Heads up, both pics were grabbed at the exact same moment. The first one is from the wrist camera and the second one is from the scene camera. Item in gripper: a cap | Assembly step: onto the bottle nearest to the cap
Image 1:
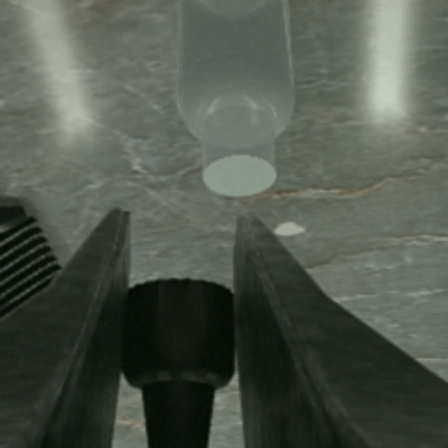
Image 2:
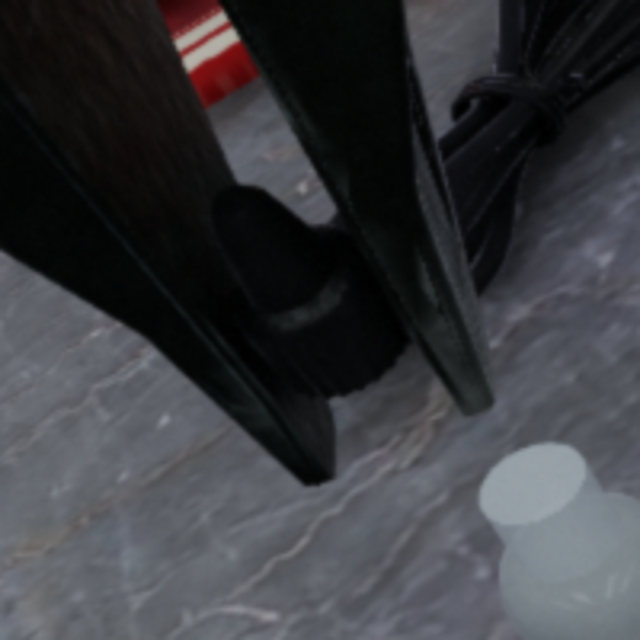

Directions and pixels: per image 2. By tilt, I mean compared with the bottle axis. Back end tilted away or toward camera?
toward

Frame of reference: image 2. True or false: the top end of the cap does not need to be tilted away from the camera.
False

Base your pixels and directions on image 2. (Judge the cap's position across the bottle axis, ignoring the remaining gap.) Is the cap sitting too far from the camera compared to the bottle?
Yes

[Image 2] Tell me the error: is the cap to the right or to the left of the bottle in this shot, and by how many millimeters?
To the left, 7.4 millimeters
